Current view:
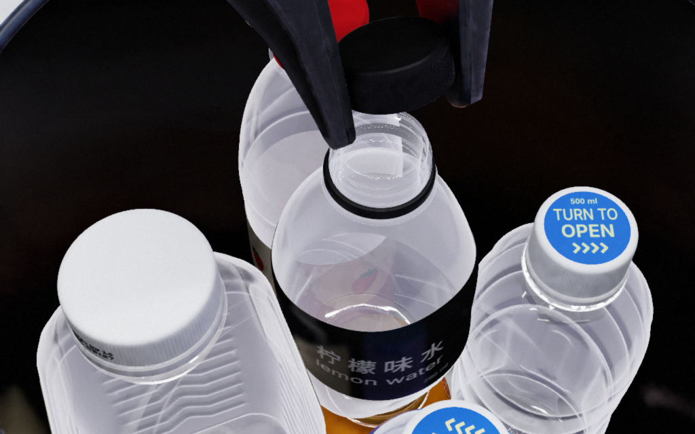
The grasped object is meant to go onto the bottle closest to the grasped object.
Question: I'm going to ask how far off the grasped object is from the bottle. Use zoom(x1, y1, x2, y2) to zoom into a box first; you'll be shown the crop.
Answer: zoom(270, 0, 500, 230)
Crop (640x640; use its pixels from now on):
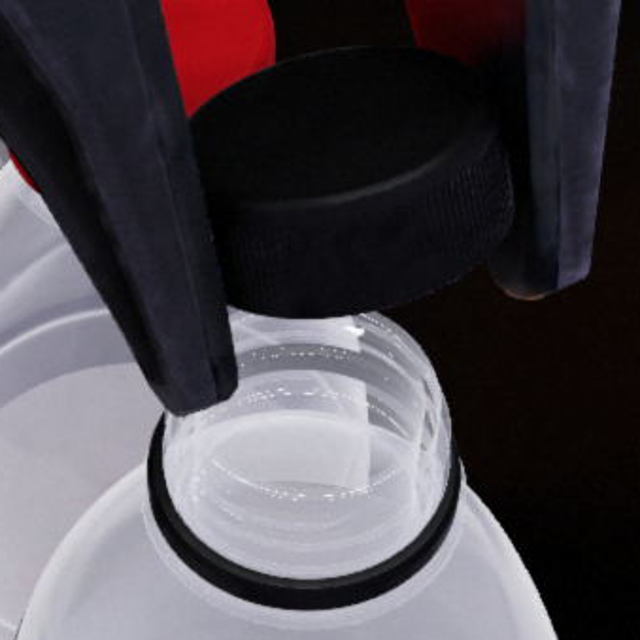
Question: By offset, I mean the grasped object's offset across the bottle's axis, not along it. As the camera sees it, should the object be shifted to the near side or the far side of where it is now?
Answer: the near side
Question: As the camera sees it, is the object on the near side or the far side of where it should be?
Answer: the far side
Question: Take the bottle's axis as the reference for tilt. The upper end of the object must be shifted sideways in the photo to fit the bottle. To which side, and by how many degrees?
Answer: Right, 14°
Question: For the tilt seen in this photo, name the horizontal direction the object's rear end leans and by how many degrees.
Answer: Left, 14°
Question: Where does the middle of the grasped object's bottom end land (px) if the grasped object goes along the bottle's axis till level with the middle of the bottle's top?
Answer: (343, 323)
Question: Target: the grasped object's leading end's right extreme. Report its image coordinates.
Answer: (515, 206)
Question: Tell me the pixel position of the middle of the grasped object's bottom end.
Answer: (351, 230)
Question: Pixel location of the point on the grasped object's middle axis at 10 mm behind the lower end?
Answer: (331, 134)
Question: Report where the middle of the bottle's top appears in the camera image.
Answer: (310, 395)
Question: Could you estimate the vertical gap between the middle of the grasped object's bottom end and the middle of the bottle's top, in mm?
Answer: 13.4
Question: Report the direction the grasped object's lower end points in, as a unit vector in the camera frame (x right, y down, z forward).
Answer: [0.21, 0.78, 0.60]
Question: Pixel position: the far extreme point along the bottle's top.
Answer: (318, 293)
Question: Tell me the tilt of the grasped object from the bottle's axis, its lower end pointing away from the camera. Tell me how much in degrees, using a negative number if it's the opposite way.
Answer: -18
